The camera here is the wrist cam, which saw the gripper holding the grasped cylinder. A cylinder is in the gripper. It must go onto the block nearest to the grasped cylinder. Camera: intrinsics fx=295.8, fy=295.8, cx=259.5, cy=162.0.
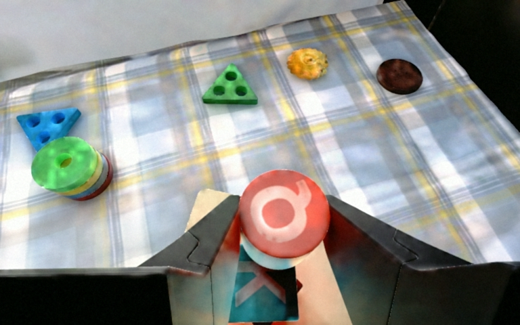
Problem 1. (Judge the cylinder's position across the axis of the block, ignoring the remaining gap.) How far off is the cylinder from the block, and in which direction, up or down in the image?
18.8 mm up
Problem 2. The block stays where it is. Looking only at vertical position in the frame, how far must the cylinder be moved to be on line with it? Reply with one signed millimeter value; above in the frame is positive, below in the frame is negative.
-18.8 mm
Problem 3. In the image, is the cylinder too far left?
No
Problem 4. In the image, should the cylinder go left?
Yes
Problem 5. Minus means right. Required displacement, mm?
7.0 mm
